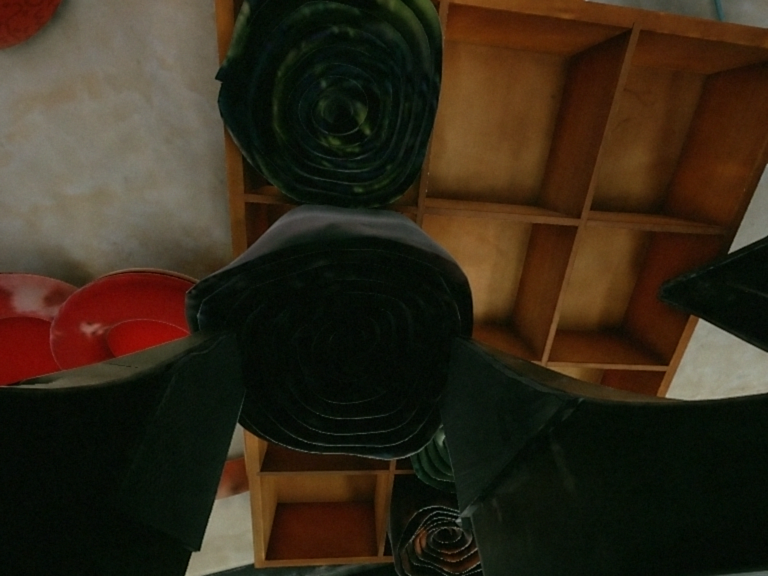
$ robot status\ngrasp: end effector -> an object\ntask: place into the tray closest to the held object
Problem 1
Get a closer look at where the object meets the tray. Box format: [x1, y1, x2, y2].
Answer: [200, 70, 520, 390]
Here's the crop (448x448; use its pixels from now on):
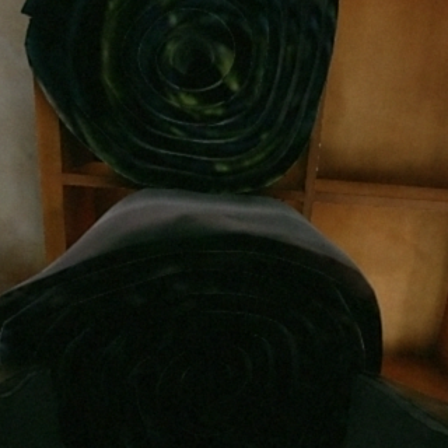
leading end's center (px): [205, 304]
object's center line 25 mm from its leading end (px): [205, 330]
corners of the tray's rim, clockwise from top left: [61, 182], [306, 200], [282, 403], [73, 397]
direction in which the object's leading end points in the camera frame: [-0.09, -0.34, 0.94]
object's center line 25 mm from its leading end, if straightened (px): [204, 332]
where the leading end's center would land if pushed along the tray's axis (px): [205, 302]
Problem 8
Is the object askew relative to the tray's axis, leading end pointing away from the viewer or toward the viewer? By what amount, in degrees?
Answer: 0.9 degrees away
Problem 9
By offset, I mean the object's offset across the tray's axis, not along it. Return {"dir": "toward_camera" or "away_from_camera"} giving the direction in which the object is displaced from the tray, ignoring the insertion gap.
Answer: {"dir": "toward_camera"}
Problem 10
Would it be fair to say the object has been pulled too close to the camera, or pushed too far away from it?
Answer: pulled
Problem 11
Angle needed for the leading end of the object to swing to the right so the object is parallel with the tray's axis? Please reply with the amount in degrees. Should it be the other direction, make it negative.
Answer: +0.4
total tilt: 0.9 degrees
